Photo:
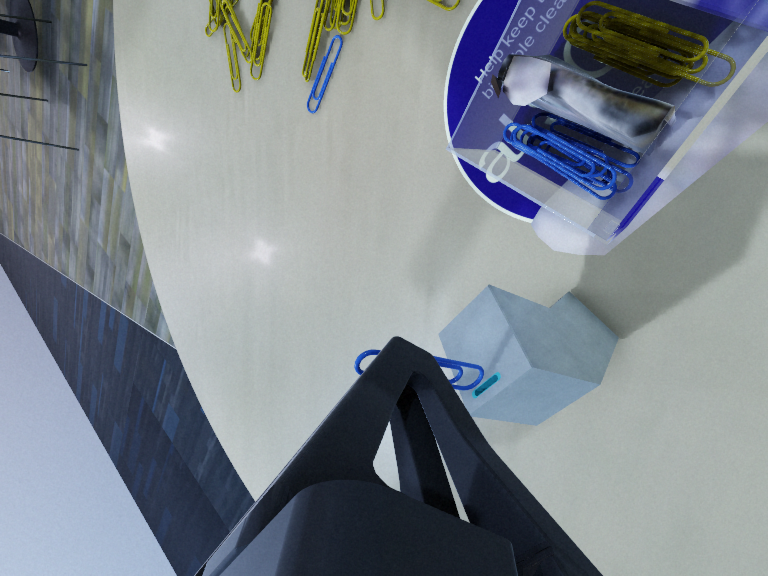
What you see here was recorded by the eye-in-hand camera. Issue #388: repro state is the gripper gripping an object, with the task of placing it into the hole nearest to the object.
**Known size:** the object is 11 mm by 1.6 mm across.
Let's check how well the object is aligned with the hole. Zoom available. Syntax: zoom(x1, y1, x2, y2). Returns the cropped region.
zoom(410, 330, 510, 430)
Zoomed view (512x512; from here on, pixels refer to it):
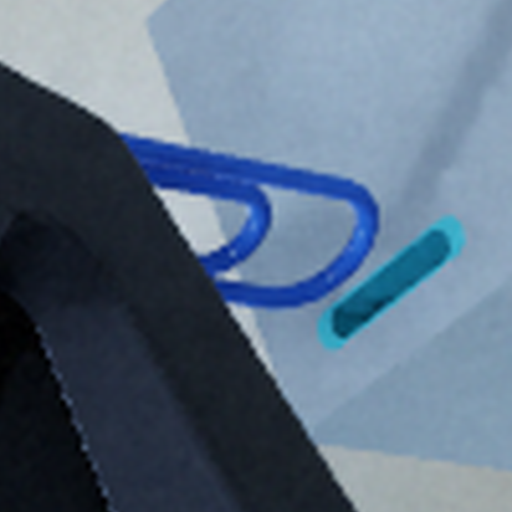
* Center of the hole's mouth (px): [388, 284]
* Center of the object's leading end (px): [363, 253]
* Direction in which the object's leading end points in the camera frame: [0.82, 0.24, 0.52]
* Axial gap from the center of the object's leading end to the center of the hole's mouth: 2 mm
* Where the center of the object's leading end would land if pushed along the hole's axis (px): [384, 257]
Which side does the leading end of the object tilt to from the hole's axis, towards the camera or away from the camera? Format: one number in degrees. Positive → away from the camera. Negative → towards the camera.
1
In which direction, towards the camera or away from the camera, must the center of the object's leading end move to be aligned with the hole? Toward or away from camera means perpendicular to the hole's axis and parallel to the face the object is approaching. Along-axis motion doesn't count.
Towards
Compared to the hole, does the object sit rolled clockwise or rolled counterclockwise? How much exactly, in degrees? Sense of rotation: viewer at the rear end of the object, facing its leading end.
Counterclockwise, 17 deg
